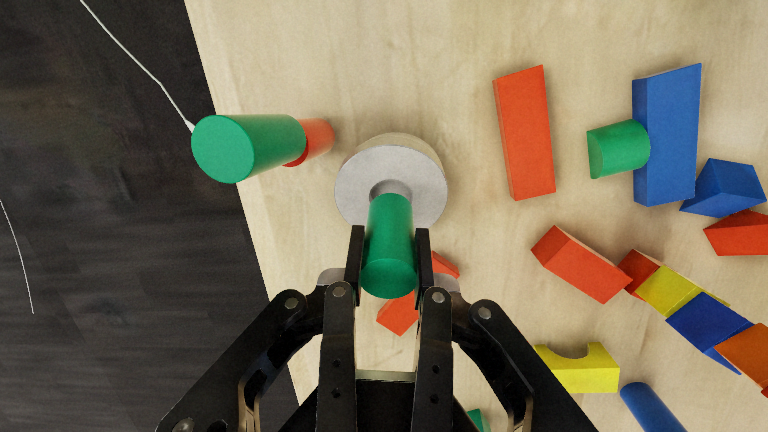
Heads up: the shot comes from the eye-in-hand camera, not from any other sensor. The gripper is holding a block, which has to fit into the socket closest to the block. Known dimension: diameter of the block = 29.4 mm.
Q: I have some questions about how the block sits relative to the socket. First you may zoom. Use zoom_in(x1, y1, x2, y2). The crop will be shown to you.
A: zoom_in(320, 80, 530, 290)
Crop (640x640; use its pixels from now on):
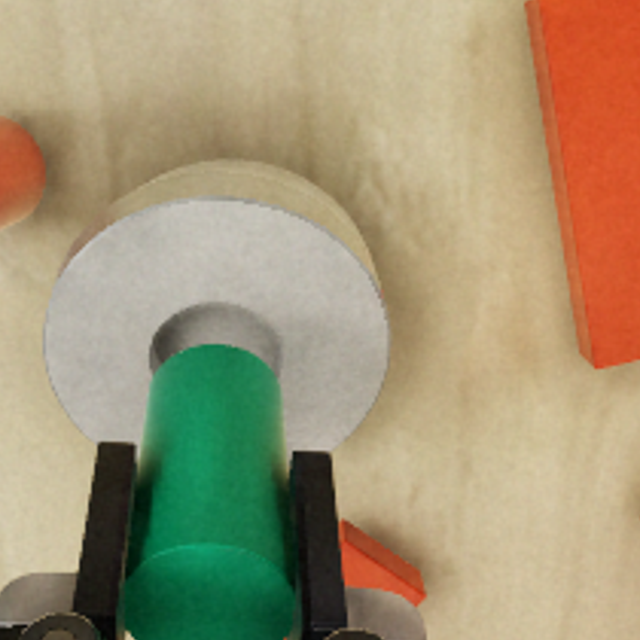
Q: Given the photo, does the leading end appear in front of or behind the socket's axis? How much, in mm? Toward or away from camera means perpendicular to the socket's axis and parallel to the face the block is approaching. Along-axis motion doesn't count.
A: In front, 4.0 mm
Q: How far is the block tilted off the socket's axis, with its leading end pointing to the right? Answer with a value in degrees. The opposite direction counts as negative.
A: 0
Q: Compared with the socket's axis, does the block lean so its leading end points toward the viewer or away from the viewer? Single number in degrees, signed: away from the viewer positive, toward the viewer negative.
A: 2
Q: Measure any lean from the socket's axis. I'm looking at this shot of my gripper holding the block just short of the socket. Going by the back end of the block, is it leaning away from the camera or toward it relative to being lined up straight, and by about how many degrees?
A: Toward the camera, 2°
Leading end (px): x=215, y=400
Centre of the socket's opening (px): x=215, y=360
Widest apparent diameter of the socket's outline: 134 px
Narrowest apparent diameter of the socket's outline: 111 px
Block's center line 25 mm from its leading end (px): x=212, y=474
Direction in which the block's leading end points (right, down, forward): [0.04, -0.58, 0.81]
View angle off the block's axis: 35 degrees
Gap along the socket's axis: 21.2 mm
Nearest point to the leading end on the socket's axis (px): x=214, y=415
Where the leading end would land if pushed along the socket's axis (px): x=216, y=346
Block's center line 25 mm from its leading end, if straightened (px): x=213, y=477
